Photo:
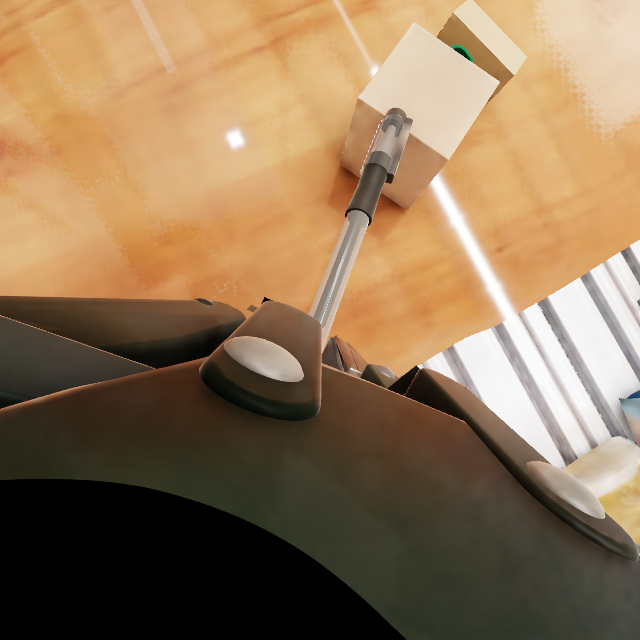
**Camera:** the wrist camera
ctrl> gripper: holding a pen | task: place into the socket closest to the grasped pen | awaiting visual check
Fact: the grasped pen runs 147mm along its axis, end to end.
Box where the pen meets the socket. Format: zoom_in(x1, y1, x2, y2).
zoom_in(290, 0, 560, 270)
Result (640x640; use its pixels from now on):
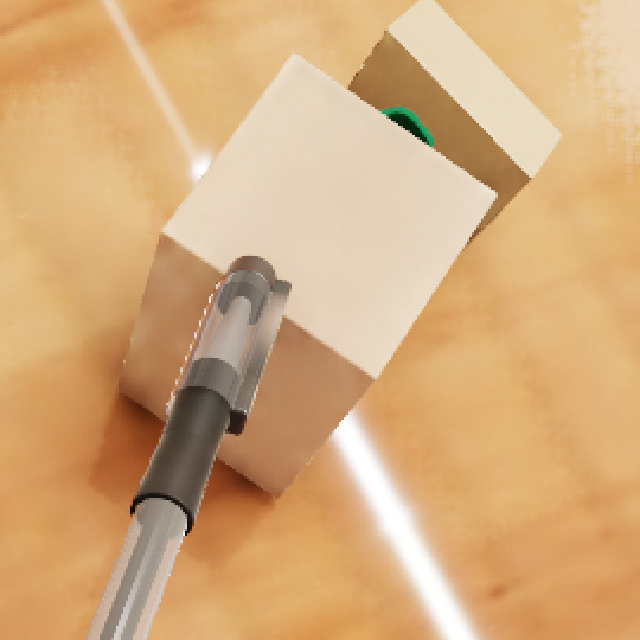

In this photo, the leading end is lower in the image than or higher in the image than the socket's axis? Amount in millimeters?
7.3 mm higher

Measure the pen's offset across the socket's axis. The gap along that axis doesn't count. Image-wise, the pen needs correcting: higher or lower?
Lower

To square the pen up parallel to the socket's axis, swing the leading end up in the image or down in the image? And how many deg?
9° down

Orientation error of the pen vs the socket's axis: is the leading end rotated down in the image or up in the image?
up

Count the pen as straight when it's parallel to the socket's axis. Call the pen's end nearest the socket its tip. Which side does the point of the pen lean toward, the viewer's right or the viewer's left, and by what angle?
The viewer's left, 12°
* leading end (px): [257, 281]
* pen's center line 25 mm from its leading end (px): [226, 362]
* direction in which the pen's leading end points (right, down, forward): [0.32, -0.86, 0.40]
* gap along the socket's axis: 104.6 mm
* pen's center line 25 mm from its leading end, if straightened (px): [203, 336]
